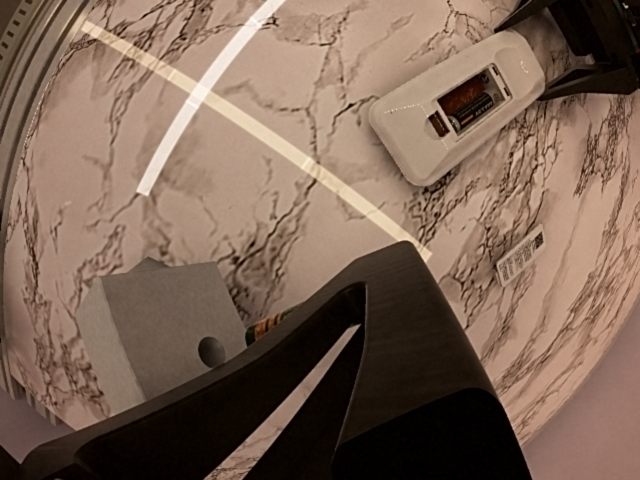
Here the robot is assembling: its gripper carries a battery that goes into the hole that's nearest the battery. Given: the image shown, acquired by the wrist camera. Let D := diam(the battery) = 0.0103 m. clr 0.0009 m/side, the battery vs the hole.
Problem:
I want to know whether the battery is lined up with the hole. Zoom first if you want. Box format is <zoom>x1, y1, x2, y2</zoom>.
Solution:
<zoom>150, 310, 290, 450</zoom>
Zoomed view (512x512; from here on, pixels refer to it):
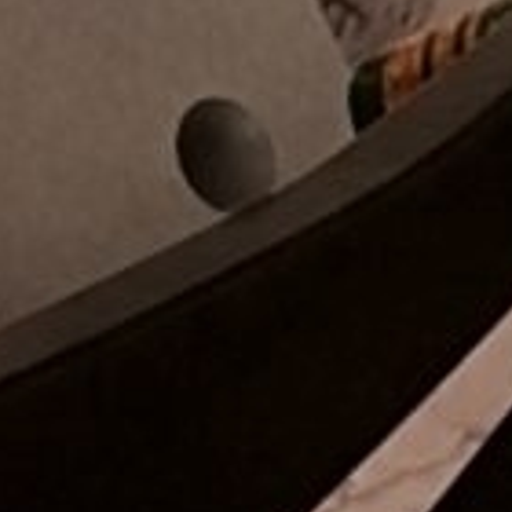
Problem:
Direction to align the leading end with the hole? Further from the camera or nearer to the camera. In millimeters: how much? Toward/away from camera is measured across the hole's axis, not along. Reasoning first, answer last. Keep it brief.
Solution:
Leading end at (387, 119), hole at (227, 155)
Gap along the axis ≈ 26.2 mm
Pushed straight in, it lands at (204, 188)
Its miss has a component of 34.7 px nearer to the camera
Scale that way ≈ 8.03 px/mm
Offset = 34.7 / 8.03 = 4.3 mm
Final answer: 4.3 mm further
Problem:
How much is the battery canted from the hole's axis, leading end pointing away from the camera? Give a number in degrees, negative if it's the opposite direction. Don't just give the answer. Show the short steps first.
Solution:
Leading end at (387, 119)
10 mm back along its center line: (479, 83)
If it were straight, that would be at (480, 81)
The difference has a component of 1.8 px nearer to the camera
At about 8.36 px/mm, that's 1.8 / 8.36 = 0.2 mm
Its rear end leans asin(0.2 / 10) = 1° that way, so its leading end points further from the camera
Final answer: +1
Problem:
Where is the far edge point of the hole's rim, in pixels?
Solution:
(270, 139)
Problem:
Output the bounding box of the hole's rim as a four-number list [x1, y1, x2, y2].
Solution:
[175, 97, 276, 215]
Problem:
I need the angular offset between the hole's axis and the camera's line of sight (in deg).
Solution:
38
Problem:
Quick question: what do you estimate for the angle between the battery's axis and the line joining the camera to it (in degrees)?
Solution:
46
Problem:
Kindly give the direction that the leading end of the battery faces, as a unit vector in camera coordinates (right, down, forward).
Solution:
[-0.79, 0.46, 0.40]
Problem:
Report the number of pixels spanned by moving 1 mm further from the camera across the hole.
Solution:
7.8
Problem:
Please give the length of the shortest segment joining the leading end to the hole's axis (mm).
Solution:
4.8
